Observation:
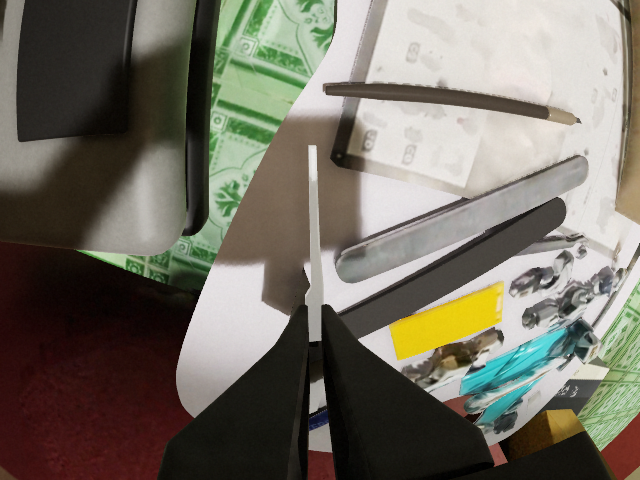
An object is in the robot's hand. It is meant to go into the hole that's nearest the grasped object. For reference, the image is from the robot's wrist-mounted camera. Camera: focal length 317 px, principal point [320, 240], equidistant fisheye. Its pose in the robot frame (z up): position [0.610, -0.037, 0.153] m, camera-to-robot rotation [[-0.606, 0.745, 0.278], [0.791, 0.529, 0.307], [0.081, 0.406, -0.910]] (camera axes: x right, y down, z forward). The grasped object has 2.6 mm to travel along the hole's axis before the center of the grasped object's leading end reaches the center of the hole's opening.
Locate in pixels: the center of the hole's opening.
[309, 343]
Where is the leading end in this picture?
[315, 340]
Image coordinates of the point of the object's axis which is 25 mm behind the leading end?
[313, 286]
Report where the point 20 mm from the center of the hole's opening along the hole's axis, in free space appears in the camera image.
[318, 301]
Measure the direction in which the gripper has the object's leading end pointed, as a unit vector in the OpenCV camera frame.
[0.02, 0.89, 0.45]
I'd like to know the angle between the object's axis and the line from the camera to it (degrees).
45
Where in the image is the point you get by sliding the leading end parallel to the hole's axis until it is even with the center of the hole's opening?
[314, 345]
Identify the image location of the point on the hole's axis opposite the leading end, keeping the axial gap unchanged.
[310, 338]
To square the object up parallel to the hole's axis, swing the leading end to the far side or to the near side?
Near side
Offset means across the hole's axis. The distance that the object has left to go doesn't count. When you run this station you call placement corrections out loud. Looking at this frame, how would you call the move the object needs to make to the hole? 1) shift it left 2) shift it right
1
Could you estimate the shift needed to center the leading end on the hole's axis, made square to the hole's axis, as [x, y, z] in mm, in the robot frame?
[0.9, -1.7, -0.7]
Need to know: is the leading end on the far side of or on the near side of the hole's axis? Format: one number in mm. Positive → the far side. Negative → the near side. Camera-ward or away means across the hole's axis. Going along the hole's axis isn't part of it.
-0.3
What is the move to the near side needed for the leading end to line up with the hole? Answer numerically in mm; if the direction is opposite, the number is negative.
-0.3
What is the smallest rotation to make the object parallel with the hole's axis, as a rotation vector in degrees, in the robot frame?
[1, -2, -12]
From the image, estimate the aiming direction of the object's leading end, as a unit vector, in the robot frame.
[0.78, 0.63, -0.05]
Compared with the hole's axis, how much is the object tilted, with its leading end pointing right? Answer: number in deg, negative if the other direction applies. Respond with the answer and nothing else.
+11
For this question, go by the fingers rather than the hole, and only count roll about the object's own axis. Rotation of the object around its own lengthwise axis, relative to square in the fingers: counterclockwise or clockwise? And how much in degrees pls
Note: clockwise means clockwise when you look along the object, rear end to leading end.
5° counterclockwise
